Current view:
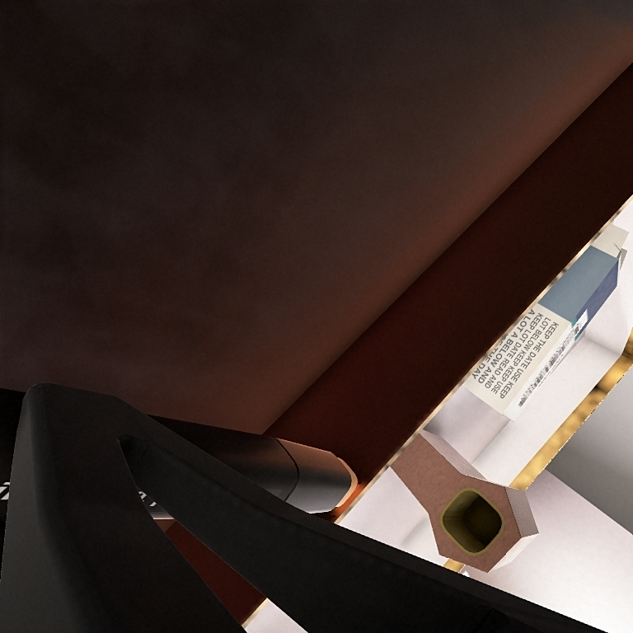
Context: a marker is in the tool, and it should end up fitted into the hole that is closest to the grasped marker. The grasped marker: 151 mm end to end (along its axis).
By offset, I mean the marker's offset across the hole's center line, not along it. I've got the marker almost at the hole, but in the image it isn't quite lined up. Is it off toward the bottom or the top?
top
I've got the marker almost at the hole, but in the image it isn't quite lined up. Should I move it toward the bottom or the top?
bottom
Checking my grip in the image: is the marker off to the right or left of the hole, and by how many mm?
Left, 10.4 mm
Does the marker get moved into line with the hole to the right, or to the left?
right
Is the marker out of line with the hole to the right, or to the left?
left
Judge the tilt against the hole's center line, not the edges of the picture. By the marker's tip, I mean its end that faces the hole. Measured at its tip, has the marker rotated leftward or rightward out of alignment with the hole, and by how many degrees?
Rightward, 5°
